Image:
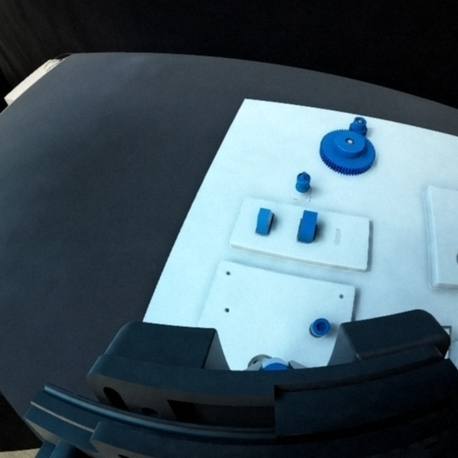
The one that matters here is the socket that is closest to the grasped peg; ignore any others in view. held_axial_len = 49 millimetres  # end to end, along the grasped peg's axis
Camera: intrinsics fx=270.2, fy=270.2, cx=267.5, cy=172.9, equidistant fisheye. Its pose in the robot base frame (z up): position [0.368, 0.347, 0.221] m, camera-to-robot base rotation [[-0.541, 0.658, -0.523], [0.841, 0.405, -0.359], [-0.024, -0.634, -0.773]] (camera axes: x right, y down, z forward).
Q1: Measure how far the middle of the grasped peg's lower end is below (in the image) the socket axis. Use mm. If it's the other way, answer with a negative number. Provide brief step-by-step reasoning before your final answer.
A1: Leading end at [275, 368], socket at [263, 369]
Gap along the axis ≈ 15.7 mm
Pushed straight in, it lands at [275, 367]
Its miss has a component of 1.3 px toward the top of the picture
Scale that way ≈ 1.31 px/mm
Offset = 1.3 / 1.31 = 1.0 mm
So: -1.0
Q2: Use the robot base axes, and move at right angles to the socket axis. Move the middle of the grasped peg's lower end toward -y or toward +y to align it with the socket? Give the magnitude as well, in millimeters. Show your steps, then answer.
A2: Move to the right ≈ -8.6 mm, along [-0.54, 0.84, 0.00]
Move toward the bottom of the picture ≈ 1.0 mm, along [0.84, 0.54, 0.00]
y: -8.6 × 0.84 + 1.0 × 0.54 = -6.7 mm
So: -y, 6.7 mm
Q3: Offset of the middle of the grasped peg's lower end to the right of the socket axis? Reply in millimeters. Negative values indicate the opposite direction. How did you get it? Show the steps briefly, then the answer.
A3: Leading end at [275, 368], socket at [263, 369]
Gap along the axis ≈ 15.7 mm
Pushed straight in, it lands at [275, 367]
Its miss has a component of 12.4 px to the right
Scale that way ≈ 1.43 px/mm
Offset = 12.4 / 1.43 = 8.7 mm
So: 8.7
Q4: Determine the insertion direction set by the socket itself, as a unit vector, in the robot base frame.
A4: [0.00, 0.00, -1.00]
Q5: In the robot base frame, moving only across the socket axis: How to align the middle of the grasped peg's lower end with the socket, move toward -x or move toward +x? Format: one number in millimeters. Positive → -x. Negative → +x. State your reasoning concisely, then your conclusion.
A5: Move to the right ≈ -8.6 mm, along [-0.54, 0.84, 0.00]
Move toward the bottom of the picture ≈ 1.0 mm, along [0.84, 0.54, 0.00]
x: -8.6 × -0.54 + 1.0 × 0.84 = 5.5 mm
So: -5.5
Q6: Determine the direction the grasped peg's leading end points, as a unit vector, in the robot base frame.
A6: [-0.05, -0.04, -1.00]
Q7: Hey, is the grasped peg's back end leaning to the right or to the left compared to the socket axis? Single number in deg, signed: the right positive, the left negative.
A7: 0
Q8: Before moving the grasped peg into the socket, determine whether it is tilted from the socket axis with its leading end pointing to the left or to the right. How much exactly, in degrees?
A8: 0°
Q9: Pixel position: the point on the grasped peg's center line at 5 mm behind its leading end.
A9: [275, 369]
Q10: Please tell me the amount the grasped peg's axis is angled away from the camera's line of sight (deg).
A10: 6°
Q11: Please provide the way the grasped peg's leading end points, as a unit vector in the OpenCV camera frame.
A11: [0.02, 0.58, 0.81]
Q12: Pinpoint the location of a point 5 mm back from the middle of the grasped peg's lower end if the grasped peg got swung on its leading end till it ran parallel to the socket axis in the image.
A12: [275, 368]
